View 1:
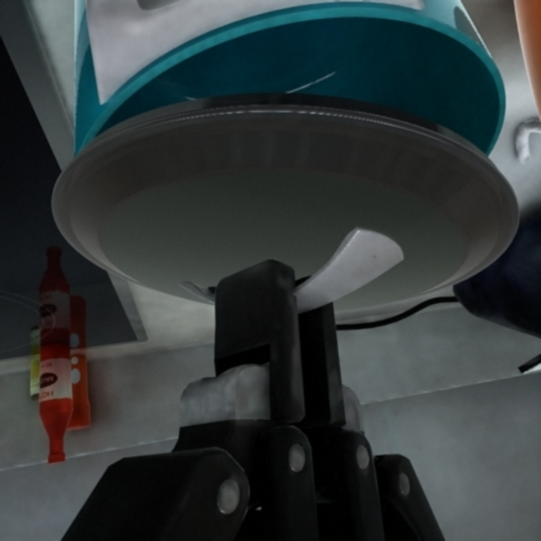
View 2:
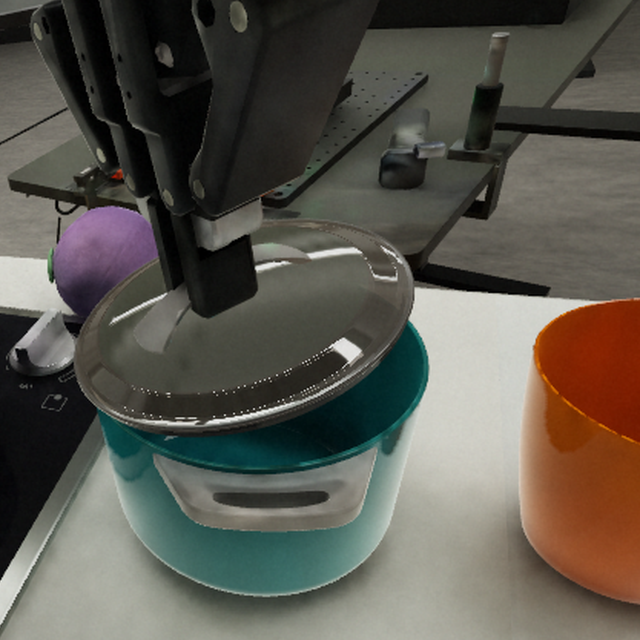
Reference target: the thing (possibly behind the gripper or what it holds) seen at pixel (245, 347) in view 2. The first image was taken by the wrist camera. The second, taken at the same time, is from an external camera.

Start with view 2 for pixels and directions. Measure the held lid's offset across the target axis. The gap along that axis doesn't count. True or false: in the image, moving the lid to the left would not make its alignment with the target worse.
False
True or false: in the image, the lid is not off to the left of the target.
False
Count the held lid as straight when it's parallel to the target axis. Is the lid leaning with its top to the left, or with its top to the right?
Top to the left
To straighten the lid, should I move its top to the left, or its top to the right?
Top to the right
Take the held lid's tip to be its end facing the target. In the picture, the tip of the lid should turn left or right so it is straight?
left
